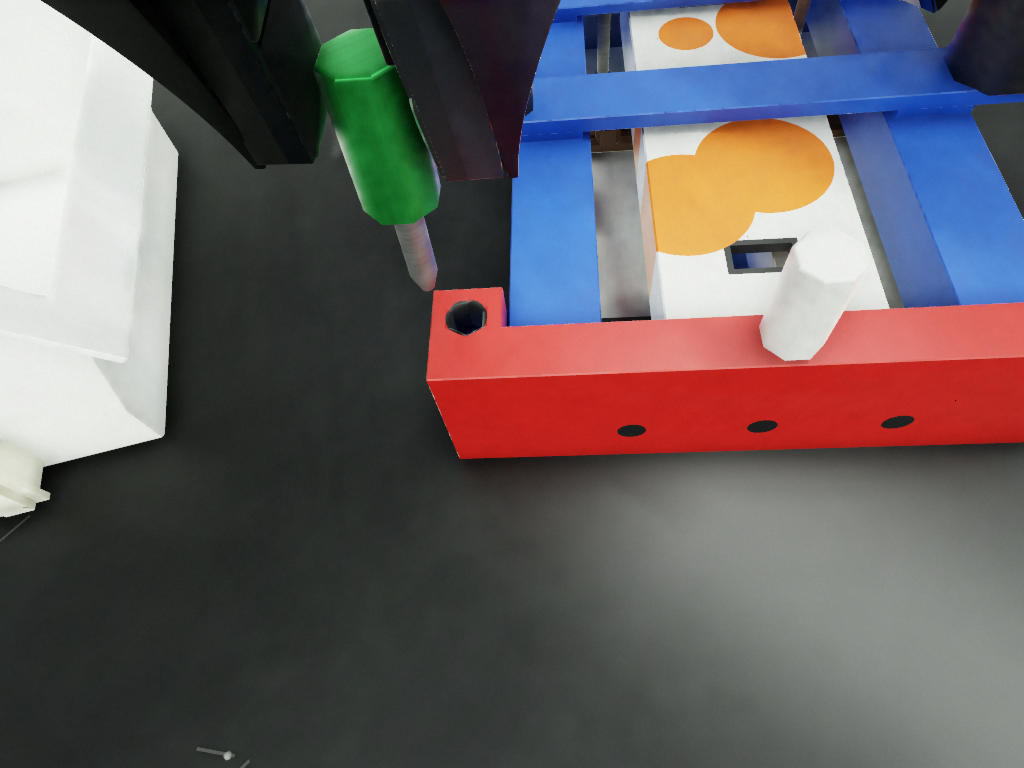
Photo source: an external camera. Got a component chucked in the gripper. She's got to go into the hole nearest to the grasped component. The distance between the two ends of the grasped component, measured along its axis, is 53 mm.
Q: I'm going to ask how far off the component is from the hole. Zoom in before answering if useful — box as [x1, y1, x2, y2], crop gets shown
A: [330, 150, 550, 370]
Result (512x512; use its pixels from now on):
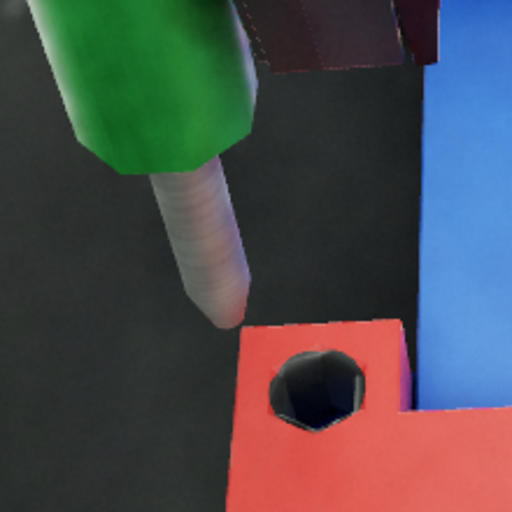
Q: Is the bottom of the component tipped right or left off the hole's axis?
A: Left
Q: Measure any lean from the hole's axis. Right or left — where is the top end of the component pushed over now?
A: It is pushed over to the right.
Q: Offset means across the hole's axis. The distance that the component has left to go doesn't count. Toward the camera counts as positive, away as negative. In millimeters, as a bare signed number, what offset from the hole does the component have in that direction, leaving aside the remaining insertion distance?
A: -6
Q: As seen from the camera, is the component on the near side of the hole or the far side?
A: far
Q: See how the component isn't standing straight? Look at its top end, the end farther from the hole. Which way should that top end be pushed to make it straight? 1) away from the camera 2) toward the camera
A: 2
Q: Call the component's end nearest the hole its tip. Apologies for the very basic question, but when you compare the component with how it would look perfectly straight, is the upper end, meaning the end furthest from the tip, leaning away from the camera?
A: Yes
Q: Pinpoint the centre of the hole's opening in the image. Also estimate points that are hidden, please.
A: (317, 387)
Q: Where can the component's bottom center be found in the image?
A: (228, 319)
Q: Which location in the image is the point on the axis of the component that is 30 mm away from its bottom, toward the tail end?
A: (153, 58)
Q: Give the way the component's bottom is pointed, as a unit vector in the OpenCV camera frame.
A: [0.09, 0.55, 0.83]
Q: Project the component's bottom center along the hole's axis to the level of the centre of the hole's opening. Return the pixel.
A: (242, 360)
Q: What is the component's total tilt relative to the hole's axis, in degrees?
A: 3.8 deg
